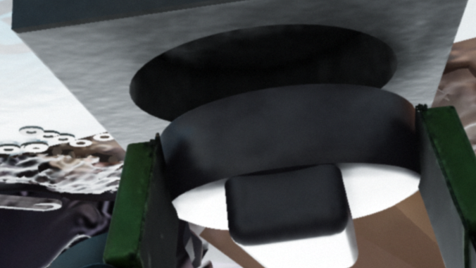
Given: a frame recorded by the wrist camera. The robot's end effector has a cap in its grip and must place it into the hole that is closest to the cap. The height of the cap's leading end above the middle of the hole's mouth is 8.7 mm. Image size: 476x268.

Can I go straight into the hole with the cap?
No. Shift the cap 0.0041 m left and 0.0105 m towards the camera. Then guide it straight in.

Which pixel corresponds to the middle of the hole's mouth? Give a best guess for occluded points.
(263, 84)

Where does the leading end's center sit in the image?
(286, 131)

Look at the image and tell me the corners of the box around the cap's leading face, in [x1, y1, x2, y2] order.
[158, 83, 415, 167]

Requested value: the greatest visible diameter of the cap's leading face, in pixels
258

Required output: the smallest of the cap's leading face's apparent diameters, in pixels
79

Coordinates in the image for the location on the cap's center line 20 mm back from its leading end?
(297, 214)

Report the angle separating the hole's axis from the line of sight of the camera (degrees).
68.7

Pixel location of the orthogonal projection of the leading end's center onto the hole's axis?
(267, 119)

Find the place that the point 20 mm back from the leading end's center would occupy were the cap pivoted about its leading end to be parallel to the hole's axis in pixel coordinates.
(297, 214)

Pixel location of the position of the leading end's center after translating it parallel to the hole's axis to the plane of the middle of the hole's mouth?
(281, 97)
